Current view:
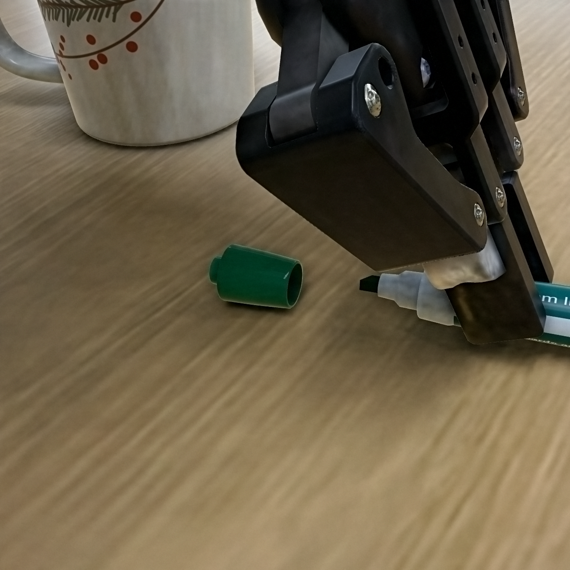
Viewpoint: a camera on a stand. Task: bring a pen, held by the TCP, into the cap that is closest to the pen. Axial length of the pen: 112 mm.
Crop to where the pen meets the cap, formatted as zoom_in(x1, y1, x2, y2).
zoom_in(270, 140, 500, 370)
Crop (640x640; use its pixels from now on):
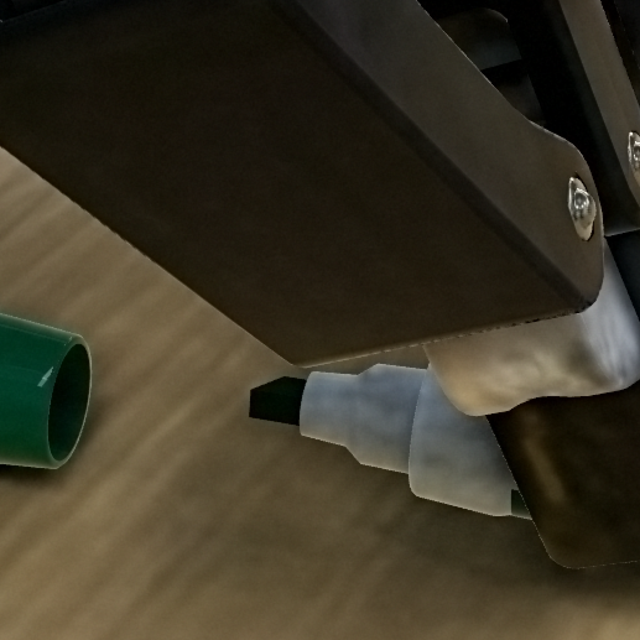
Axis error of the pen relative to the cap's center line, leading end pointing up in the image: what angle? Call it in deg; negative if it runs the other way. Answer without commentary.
-1
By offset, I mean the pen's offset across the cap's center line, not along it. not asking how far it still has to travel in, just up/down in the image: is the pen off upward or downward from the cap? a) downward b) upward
b
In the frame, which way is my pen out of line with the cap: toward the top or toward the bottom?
top
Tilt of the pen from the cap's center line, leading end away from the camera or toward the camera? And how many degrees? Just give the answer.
away, 1°
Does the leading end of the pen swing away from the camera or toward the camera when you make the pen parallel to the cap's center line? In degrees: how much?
toward, 1°
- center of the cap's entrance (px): [69, 402]
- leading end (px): [253, 398]
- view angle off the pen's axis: 76°
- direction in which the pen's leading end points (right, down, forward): [-0.93, -0.16, 0.33]
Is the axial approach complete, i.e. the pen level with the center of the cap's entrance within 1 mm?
no
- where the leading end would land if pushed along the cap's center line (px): [80, 366]
